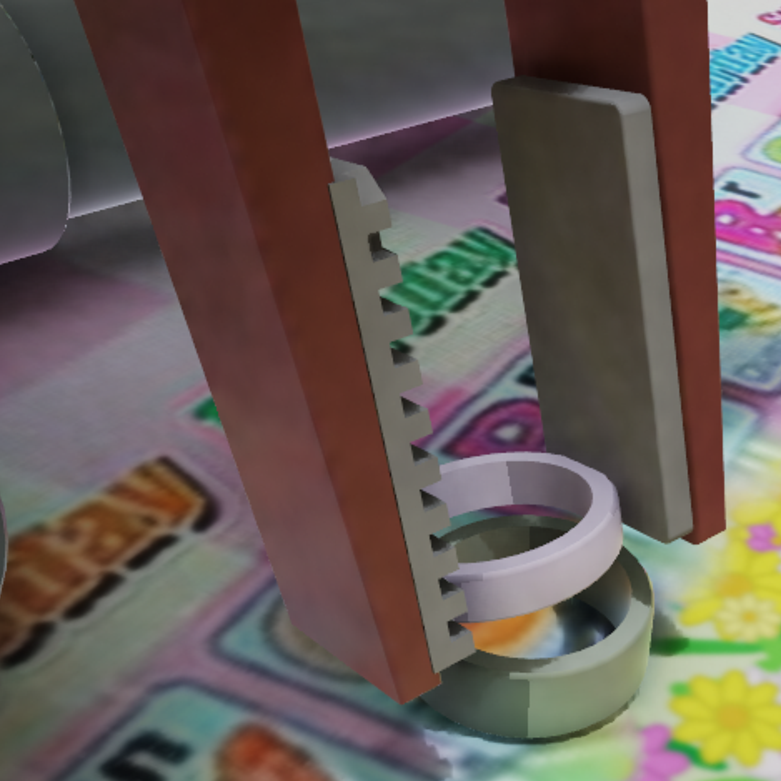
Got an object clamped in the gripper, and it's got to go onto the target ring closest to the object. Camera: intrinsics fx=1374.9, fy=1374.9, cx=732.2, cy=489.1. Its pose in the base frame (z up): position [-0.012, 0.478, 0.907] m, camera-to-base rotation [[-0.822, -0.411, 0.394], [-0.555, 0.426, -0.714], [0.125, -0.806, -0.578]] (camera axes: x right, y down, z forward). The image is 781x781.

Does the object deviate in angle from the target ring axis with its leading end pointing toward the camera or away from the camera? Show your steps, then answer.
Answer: If it were straight, the object would be seen about 51° from end-on
It's seen about 61° from end-on
Its top leans 61 - 51 = 10° away from the camera, so its leading end points toward the camera
Final answer: Toward

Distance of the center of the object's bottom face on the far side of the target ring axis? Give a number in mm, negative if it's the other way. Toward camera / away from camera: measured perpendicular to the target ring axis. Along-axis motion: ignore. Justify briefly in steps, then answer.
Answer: Leading end at [495, 554], target ring at [529, 588]
Gap along the axis ≈ 5.9 mm
Pushed straight on, it lands at [494, 602]
Its miss has a component of 14.9 px toward the camera
Scale that way ≈ 6.75 px/mm
Offset = 14.9 / 6.75 = 2.2 mm
Final answer: -2.2

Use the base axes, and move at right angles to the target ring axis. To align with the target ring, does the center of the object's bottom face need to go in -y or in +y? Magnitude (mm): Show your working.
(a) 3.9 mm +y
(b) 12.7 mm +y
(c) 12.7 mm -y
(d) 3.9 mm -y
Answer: Move right ≈ 3.4 mm, along [-0.77, -0.64, 0.00]
Move away from the camera ≈ 2.2 mm, along [0.64, -0.77, 0.00]
y: 3.4 × -0.64 + 2.2 × -0.77 = -3.9 mm
Final answer: d

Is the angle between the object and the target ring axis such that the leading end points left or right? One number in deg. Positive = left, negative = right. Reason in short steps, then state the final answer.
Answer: Leading end at [495, 554]
10 mm back along its center line: [477, 458]
If it were straight, that would be at [498, 466]
The difference has a component of 21.3 px left
At about 11.35 px/mm, that's 21.3 / 11.35 = 1.9 mm
Its top leans asin(1.9 / 10) = 11° that way, so its leading end points right
Final answer: -11

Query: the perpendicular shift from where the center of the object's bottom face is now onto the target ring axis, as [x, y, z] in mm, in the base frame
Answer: [-1.2, -3.8, 0.0]

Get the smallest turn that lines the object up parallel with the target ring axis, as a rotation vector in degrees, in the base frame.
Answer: [0, -14, 0]

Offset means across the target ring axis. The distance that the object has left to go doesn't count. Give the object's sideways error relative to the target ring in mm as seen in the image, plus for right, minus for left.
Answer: -3.4 mm

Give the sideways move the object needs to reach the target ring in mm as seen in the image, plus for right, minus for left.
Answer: +3.4 mm

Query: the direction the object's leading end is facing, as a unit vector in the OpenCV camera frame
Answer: [0.08, 0.88, 0.46]

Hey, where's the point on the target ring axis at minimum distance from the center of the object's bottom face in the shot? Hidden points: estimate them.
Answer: [532, 541]
